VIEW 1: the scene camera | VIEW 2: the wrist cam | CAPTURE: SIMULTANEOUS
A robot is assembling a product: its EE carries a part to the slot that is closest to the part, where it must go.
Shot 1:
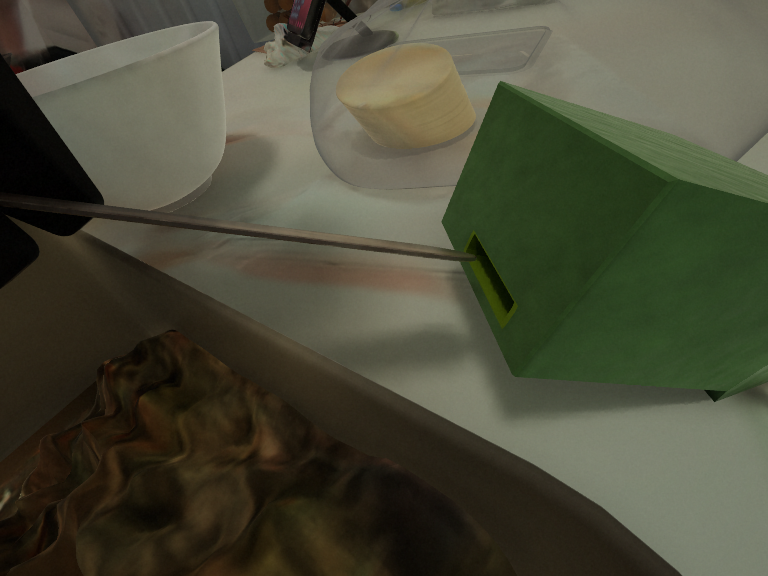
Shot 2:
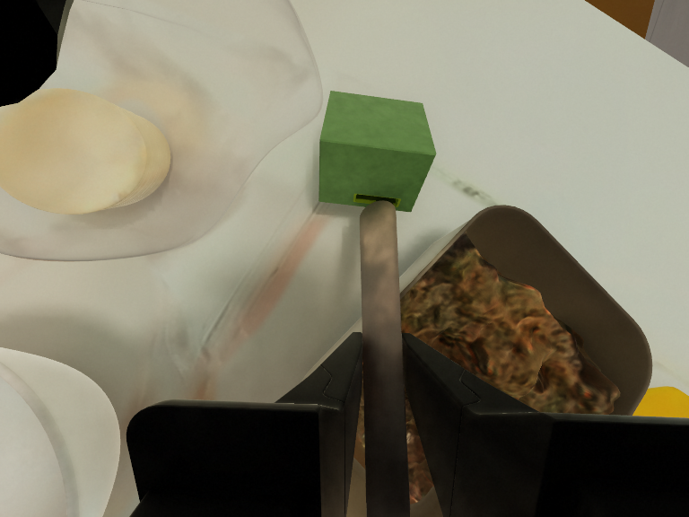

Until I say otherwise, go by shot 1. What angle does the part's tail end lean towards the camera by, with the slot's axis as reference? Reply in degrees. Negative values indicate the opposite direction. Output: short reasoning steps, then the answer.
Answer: If it were straight, the part would be seen about 62° from end-on
It's seen about 63° from end-on
Its tail end leans 63 - 62 = 1° away from the camera, so its leading end points towards the camera
Final answer: -1

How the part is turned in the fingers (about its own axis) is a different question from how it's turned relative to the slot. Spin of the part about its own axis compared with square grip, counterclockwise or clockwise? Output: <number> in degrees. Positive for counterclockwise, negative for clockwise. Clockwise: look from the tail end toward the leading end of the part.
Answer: 20

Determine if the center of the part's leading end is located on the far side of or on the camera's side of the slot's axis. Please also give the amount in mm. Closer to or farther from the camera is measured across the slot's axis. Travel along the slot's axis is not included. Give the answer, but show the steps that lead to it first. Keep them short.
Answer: Shot 1: leading end at [470, 256], slot at [486, 274]
Shot 2: leading end at [376, 201], slot at [376, 200]
Let g be the gap along the axis, d the offset away from shot 1's camera, and s the offset downward in shot 1
s ≈ -3.5 mm
In shot 1 it looks 3.9 mm out along the axis: 0.86 g + 0.51 d + 0.01 s = 3.9
In shot 2 it looks 0.0 mm across the axis (right is positive): -0.94 d + 0.35 s = 0.0
Solving: g = 5.3 mm, d = -1.3 mm
Final answer: 1.3 mm to the camera's side

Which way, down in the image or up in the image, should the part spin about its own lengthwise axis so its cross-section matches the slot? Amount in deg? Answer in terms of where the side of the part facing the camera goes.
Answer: 28° down

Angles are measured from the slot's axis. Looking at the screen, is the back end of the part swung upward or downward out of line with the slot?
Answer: downward

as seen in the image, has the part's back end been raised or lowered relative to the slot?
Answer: it's been lowered.
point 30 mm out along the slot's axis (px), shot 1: [359, 255]
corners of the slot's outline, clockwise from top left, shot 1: [474, 233], [514, 303], [500, 324], [465, 252]
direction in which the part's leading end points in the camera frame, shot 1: [0.97, 0.09, 0.24]
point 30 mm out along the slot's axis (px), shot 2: [377, 238]
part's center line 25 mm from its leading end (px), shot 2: [378, 235]
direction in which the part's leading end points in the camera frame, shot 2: [0.05, -0.83, 0.55]
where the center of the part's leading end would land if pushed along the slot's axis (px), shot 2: [376, 195]
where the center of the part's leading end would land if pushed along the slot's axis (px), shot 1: [492, 259]

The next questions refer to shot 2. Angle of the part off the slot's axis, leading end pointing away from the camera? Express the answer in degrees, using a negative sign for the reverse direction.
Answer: -2

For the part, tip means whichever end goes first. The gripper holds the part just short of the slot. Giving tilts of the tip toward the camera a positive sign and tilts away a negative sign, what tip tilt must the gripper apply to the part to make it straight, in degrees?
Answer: -2°
